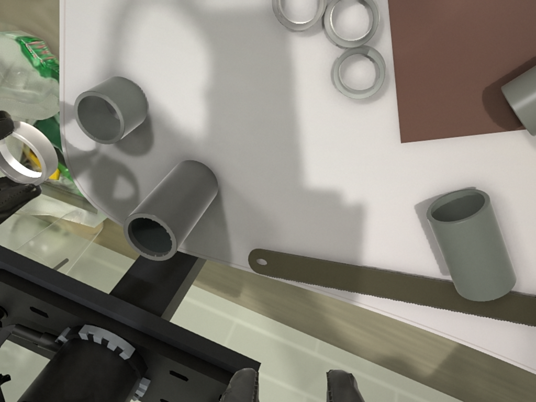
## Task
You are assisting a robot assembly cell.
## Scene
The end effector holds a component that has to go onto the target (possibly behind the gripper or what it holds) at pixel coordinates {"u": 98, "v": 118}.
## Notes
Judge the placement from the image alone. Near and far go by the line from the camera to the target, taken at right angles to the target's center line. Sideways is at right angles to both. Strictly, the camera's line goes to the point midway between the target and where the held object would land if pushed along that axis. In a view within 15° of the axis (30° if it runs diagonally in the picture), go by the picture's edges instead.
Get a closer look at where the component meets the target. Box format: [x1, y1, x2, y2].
[0, 10, 200, 210]
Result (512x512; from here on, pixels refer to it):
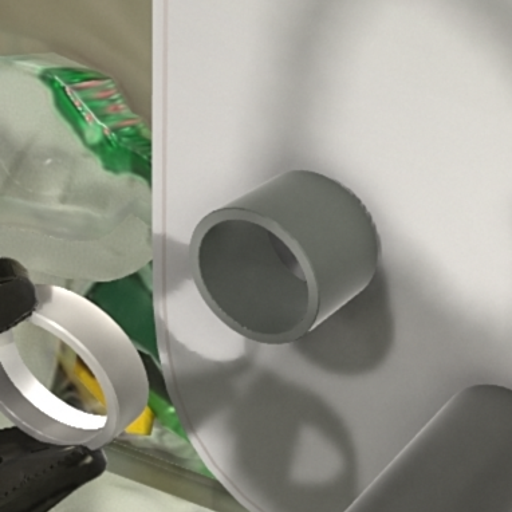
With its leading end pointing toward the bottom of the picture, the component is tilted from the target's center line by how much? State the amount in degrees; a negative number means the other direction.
-3.5
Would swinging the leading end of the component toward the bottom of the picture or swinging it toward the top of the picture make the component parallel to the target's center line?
Down
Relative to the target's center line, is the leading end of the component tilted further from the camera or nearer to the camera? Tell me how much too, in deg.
2.0° nearer
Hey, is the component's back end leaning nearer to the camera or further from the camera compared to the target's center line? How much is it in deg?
2.0° further
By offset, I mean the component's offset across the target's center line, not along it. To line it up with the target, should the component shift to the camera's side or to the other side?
the camera's side
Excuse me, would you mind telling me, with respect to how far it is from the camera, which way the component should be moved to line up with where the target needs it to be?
Nearer the camera
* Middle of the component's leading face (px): (75, 357)
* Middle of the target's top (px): (252, 278)
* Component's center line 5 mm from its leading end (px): (54, 373)
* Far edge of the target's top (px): (207, 307)
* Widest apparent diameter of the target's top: 156 px
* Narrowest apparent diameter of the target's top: 109 px
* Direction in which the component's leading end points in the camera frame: [0.27, -0.58, 0.77]
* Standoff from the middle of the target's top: 32.0 mm
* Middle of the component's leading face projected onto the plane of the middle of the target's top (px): (197, 281)
